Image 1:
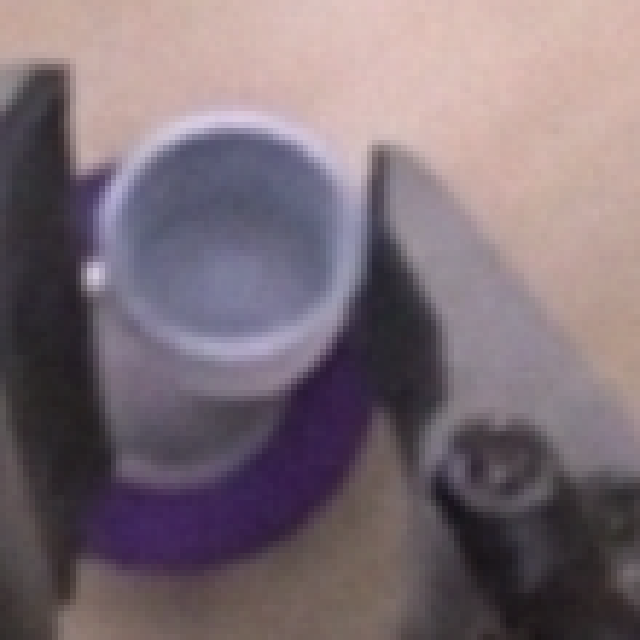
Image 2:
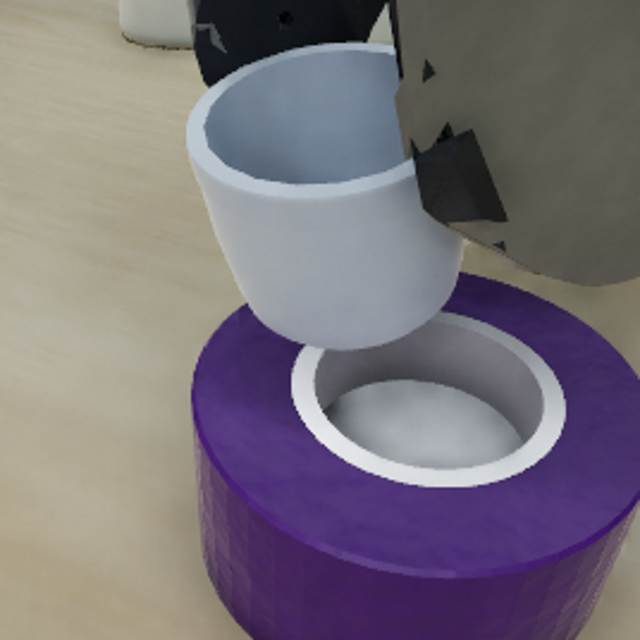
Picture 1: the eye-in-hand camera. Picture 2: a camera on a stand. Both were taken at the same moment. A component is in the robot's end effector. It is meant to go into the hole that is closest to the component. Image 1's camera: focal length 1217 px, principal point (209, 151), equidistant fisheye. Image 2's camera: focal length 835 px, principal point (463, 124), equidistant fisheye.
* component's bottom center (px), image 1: (234, 304)
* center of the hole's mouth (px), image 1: (167, 362)
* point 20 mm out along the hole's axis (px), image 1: (157, 352)
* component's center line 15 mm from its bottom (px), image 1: (233, 257)
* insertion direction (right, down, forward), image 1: [0.03, 0.23, 0.97]
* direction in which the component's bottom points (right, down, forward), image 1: [0.03, 0.47, 0.88]
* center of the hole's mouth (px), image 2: (430, 387)
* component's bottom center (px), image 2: (351, 276)
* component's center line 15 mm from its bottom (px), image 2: (336, 171)
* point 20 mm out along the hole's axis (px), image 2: (453, 249)
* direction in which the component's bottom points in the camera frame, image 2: [0.02, 0.84, 0.54]
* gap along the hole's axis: 13.6 mm
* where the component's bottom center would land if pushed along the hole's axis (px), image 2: (342, 366)
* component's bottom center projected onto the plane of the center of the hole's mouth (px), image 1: (235, 315)

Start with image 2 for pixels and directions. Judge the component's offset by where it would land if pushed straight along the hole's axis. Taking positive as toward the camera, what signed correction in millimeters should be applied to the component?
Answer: +1.7 mm

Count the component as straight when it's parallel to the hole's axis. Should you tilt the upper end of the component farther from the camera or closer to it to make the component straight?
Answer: farther

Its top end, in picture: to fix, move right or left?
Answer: right

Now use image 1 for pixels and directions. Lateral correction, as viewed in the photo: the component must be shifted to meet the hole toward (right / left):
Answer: Left
